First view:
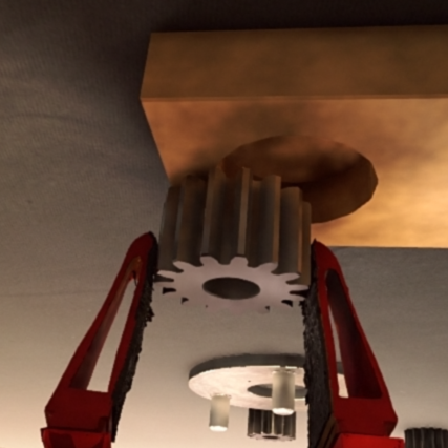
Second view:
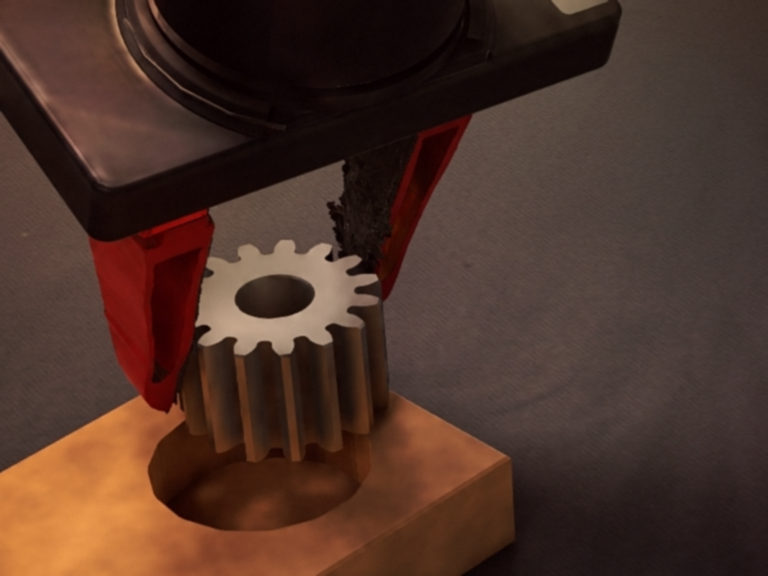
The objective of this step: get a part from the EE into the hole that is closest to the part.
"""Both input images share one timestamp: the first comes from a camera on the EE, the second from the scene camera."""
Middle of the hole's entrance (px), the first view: (294, 185)
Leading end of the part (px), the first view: (237, 207)
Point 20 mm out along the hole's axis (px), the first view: (292, 251)
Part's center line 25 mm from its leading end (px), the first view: (231, 287)
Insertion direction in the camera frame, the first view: [0.07, -0.89, 0.45]
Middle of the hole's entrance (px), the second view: (260, 462)
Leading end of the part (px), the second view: (286, 401)
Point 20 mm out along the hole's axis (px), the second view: (251, 378)
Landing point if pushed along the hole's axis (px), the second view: (286, 404)
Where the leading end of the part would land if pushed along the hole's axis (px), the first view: (237, 205)
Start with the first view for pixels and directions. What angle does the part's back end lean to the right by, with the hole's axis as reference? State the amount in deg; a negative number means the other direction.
0
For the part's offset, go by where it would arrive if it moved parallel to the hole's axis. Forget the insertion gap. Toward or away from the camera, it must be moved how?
Toward the camera
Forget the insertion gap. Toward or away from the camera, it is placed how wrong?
Too far away from the camera
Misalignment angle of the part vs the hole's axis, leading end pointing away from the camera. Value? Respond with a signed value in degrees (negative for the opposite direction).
0
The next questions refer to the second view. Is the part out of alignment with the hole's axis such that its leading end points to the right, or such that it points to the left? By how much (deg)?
0°
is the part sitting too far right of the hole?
yes
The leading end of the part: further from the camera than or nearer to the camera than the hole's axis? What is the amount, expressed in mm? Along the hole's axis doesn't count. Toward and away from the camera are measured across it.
Further, 18.8 mm
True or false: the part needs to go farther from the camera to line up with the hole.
False
